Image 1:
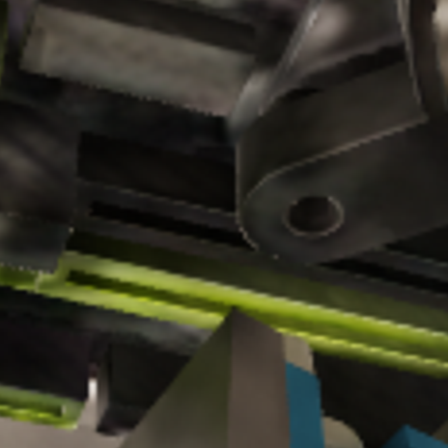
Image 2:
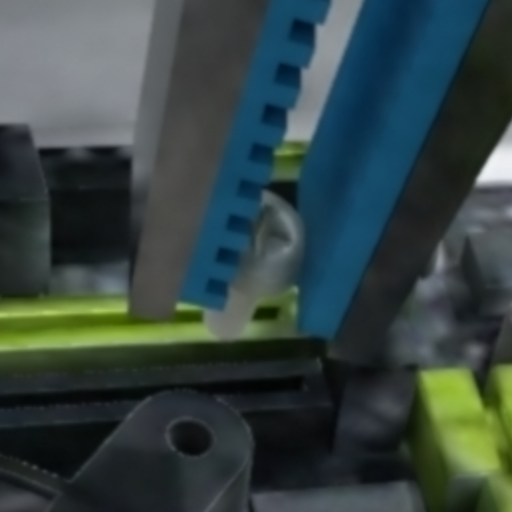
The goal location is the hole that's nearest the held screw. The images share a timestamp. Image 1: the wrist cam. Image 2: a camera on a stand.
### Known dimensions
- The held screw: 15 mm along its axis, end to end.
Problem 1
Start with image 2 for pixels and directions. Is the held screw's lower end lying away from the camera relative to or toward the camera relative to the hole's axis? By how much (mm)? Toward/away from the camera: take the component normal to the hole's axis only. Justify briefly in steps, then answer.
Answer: Image 2: leading end at x=224, y=322, hole at x=190, y=437
Image 1: leading end at x=283, y=352, hole at x=314, y=216
Let g be the gap along the axis, d the offset away from image 2's camera, and s the offset to the right in image 2
s ≈ 2.0 mm
In image 2 it looks 10.2 mm out along the axis: 0.66 g + 0.75 d - 0.01 s = 10.2
In image 1 it looks -3.1 mm across the axis (right is positive): -0.69 d - 0.72 s = -3.1
Solving: g = 12.8 mm, d = 2.4 mm
Answer: 2.4 mm away

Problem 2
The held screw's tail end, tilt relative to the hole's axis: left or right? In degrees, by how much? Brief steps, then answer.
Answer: Leading end at x=224, y=322
10 mm back along its center line: x=248, y=263
If it were straight, that would be at x=233, y=234
The difference has a component of 17.6 px right
At about 12.08 px/mm, that's 17.6 / 12.08 = 1.5 mm
Its tail end leans asin(1.5 / 10) = 9° that way, so its leading end points left
Answer: 9 deg right

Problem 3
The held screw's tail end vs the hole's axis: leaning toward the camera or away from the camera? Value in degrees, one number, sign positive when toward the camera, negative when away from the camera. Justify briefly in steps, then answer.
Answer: Leading end at x=224, y=322
10 mm back along its center line: x=248, y=263
If it were straight, that would be at x=233, y=234
The difference has a component of 22.3 px toward the camera
At about 8.88 px/mm, that's 22.3 / 8.88 = 2.5 mm
Its tail end leans asin(2.5 / 10) = 14° that way, so its leading end points away from the camera
Answer: 14
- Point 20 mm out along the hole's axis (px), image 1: x=333, y=430
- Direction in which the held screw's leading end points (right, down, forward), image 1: [0.01, -0.58, 0.81]
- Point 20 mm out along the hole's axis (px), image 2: x=205, y=276
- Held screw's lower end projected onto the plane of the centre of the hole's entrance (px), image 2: x=213, y=420
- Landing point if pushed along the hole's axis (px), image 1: x=274, y=223

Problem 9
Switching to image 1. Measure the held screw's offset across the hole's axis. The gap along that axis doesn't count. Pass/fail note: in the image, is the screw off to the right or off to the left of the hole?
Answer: Off to the left

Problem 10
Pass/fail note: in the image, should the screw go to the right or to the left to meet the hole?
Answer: To the right

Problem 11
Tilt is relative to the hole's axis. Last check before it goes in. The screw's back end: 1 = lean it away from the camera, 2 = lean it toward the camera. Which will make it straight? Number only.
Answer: 1

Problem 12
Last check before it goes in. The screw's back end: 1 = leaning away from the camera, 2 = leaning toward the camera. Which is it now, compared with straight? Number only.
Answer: 2
